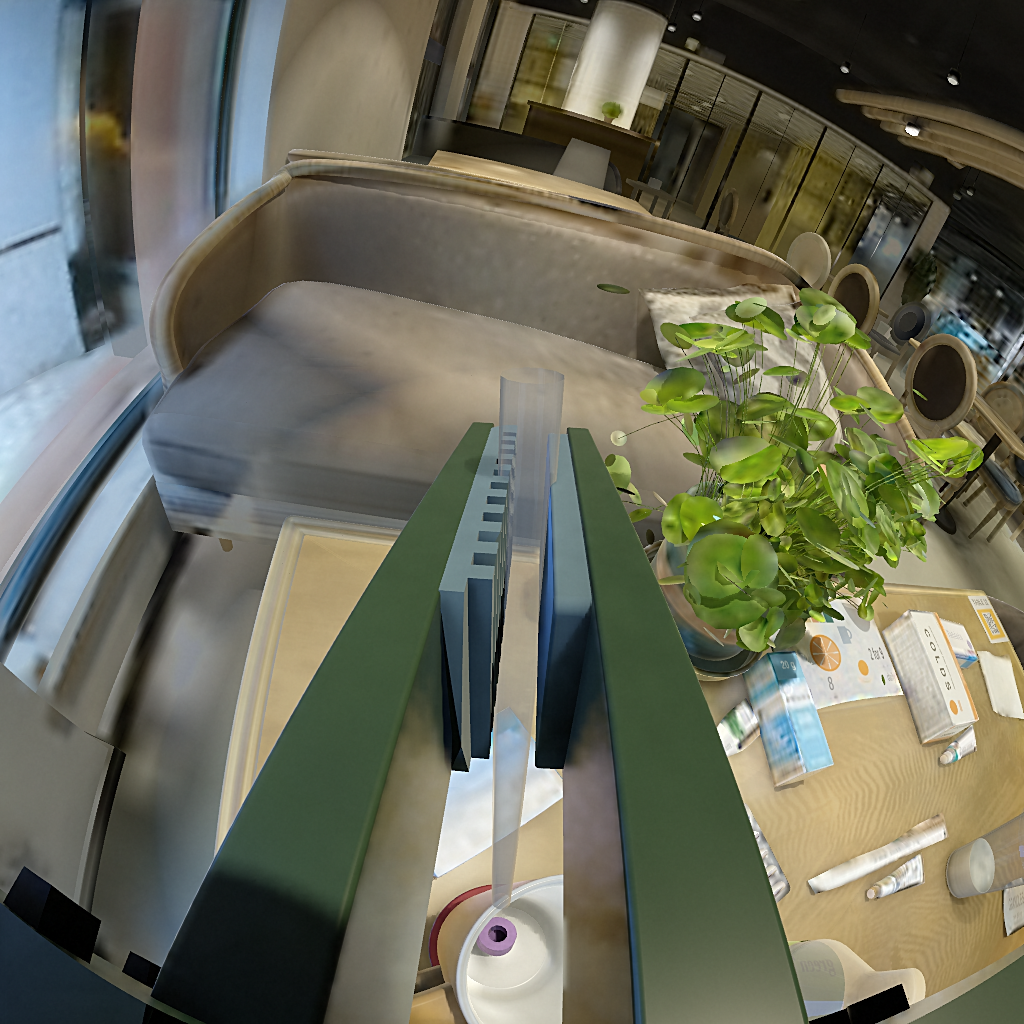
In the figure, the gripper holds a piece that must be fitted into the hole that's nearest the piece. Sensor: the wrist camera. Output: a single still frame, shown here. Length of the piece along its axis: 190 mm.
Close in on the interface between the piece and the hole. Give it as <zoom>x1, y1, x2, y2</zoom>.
<zoom>450, 870, 550, 970</zoom>
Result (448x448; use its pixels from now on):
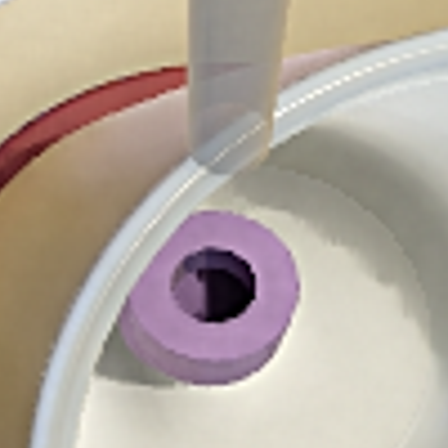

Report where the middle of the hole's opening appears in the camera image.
(213, 285)

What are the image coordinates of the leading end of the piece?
(228, 139)

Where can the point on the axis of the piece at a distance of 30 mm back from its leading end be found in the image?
(235, 43)

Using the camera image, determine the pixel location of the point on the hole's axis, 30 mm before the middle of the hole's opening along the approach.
(217, 251)

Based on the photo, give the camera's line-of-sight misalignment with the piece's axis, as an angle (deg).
15°

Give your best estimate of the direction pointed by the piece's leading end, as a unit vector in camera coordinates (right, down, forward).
[-0.03, 0.86, 0.51]

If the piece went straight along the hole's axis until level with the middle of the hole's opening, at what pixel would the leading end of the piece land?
(215, 256)

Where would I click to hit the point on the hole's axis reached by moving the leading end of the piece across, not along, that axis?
(226, 178)

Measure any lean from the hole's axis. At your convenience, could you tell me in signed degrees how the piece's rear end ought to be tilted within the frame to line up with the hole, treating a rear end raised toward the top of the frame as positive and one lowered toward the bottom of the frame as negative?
-4°

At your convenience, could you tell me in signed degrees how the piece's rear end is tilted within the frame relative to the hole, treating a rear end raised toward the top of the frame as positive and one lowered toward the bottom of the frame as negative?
+4°

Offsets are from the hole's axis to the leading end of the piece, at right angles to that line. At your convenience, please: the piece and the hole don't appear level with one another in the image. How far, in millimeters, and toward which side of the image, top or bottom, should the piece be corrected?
Toward the bottom, 4 mm
